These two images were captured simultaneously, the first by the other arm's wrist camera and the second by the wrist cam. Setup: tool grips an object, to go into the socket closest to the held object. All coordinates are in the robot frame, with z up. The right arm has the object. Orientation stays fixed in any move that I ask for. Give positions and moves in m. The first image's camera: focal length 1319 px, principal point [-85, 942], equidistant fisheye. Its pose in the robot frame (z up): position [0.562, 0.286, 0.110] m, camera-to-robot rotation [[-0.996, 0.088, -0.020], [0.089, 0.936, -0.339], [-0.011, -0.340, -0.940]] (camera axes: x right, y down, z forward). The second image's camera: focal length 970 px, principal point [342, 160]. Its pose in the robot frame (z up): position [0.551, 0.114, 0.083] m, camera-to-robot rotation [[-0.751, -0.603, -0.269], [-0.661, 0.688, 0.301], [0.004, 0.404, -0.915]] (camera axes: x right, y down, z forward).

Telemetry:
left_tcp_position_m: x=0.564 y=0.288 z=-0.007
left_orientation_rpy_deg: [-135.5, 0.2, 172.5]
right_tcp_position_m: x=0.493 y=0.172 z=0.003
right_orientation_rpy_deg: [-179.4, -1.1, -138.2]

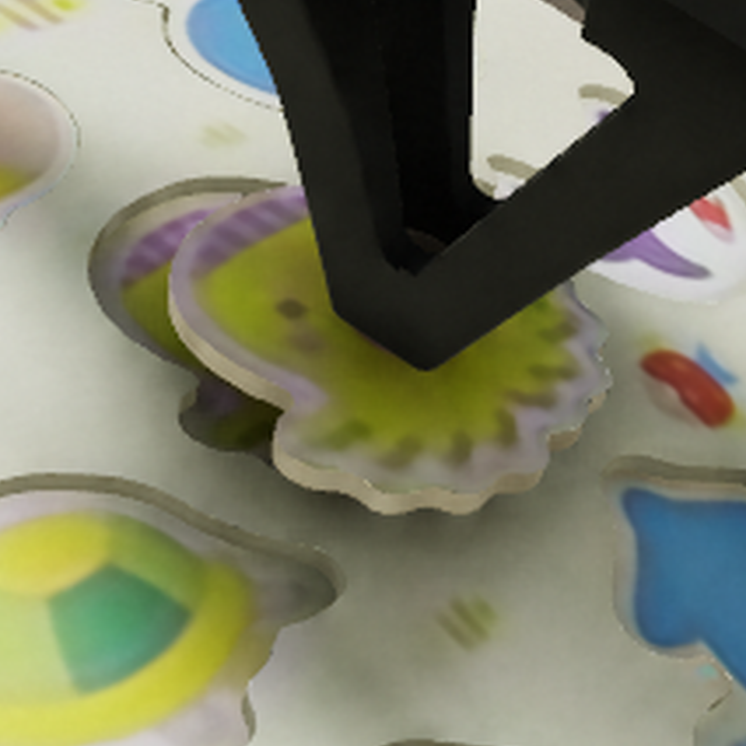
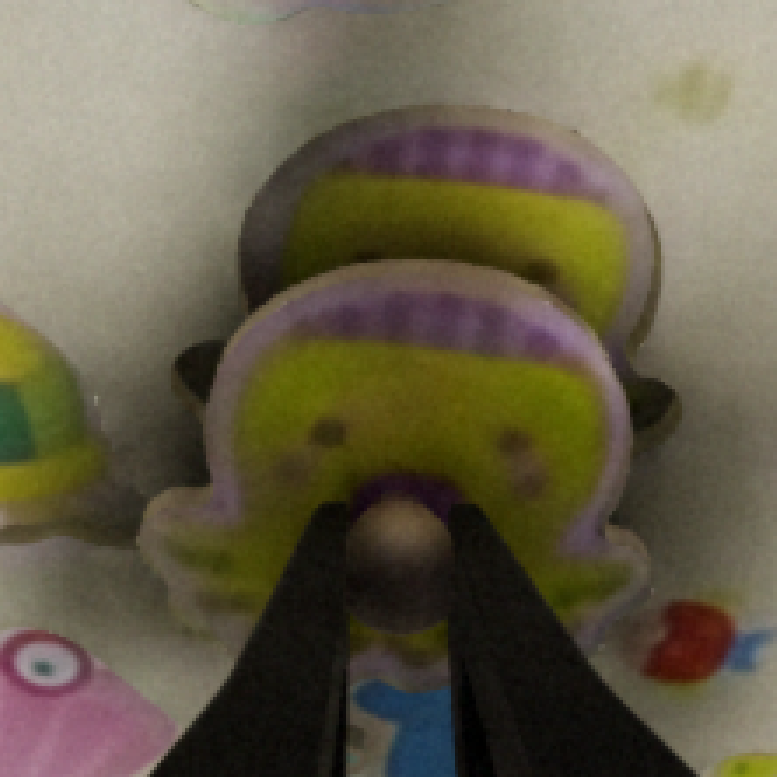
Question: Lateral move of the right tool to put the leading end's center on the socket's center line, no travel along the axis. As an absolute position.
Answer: x=0.499 y=0.159 z=0.003
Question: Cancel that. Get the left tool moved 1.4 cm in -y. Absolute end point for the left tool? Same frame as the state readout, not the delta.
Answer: x=0.564 y=0.274 z=-0.007
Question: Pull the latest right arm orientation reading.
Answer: [-179.4, -1.1, -138.2]
